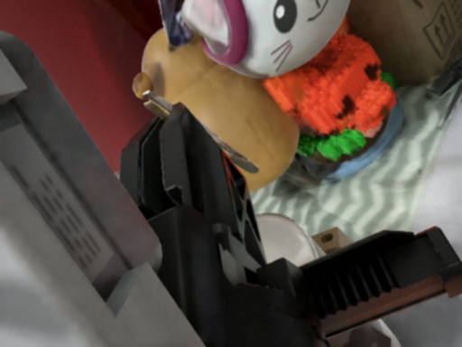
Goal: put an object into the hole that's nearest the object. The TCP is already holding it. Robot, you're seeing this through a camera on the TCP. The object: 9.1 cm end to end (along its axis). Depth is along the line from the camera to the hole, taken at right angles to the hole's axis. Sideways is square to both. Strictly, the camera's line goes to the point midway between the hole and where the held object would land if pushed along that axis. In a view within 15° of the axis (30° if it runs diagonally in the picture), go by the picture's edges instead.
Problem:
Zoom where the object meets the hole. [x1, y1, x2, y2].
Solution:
[220, 100, 380, 260]
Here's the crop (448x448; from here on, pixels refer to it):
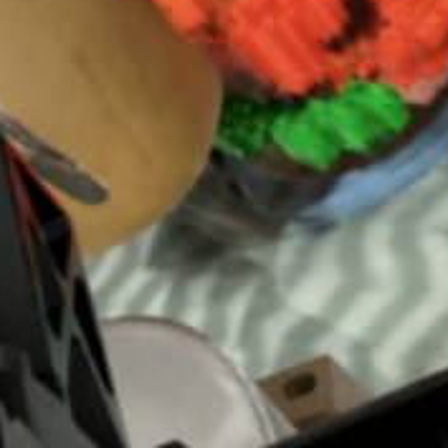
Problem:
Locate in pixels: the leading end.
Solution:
x=101, y=199
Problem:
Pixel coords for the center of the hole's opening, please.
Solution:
x=299, y=386
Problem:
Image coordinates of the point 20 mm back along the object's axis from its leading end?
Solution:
x=53, y=166
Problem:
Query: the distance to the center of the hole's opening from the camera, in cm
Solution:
26.4 cm
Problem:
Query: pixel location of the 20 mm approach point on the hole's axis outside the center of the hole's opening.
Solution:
x=247, y=336
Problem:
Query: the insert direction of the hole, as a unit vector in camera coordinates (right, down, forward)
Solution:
[0.64, 0.57, 0.52]
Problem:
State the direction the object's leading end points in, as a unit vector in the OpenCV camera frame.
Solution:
[0.45, 0.27, 0.85]
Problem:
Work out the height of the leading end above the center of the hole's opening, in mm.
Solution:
65 mm
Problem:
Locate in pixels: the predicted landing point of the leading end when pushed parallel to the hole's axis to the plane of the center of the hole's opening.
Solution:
x=289, y=377
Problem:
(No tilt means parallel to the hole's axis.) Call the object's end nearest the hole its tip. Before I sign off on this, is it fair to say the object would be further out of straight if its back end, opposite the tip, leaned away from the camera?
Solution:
No
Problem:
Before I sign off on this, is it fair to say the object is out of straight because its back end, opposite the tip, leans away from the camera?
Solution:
No
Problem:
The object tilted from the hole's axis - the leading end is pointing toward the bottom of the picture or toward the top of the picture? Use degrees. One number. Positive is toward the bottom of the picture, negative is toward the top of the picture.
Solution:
-4.5
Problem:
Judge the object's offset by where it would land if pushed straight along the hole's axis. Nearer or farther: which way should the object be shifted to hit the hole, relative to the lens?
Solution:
Nearer
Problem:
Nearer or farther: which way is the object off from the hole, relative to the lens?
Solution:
Farther
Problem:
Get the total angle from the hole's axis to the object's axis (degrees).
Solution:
28.1 deg
